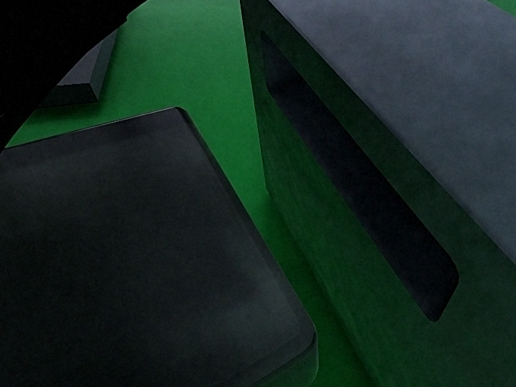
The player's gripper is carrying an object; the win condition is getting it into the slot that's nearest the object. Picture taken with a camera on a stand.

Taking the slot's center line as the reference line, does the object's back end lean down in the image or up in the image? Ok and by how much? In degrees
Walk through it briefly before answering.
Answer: Leading end at (240, 212)
30 mm back along its center line: (90, 273)
If it were straight, that would be at (90, 269)
The difference has a component of 3.5 px down in the image
At about 5.07 px/mm, that's 3.5 / 5.07 = 0.7 mm
Its back end leans asin(0.7 / 30) = 1° that way, so its leading end points up in the image
Answer: down, 1°
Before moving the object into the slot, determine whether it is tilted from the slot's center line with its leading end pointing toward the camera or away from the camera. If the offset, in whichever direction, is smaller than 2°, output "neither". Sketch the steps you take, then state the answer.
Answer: Leading end at (240, 212)
30 mm back along its center line: (90, 273)
If it were straight, that would be at (90, 269)
The difference has a component of 1.9 px toward the camera
At about 1.4 px/mm, that's 1.9 / 1.4 = 1.4 mm
Its back end leans asin(1.4 / 30) = 3° that way, so its leading end points away from the camera
Answer: away
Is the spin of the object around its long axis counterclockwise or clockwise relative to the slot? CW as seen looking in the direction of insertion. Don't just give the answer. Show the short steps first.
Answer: Across its leading end, its midline runs from (192, 127) to (323, 355)
Matched to the slot, that would run from (189, 118) to (323, 362)
So it's rolled about 5° counterclockwise
Answer: counterclockwise
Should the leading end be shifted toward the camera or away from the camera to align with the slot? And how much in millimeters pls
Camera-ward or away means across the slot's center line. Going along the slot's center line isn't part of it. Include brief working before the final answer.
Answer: Leading end at (240, 212), slot at (330, 148)
Gap along the axis ≈ 20.5 mm
Pushed straight in, it lands at (320, 182)
Its miss has a component of 21.0 px away from the camera
Scale that way ≈ 1.37 px/mm
Offset = 21.0 / 1.37 = 15.3 mm
Answer: toward, 15.3 mm
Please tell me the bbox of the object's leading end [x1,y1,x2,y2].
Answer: [184, 102, 324, 375]
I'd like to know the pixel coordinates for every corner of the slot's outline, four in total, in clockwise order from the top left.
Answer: (259, 24), (464, 273), (434, 328), (266, 88)
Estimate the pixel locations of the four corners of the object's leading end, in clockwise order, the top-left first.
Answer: (184, 102), (322, 331), (324, 375), (198, 150)
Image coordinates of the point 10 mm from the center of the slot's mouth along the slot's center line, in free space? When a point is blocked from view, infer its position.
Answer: (287, 162)
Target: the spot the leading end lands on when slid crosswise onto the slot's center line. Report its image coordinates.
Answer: (237, 179)
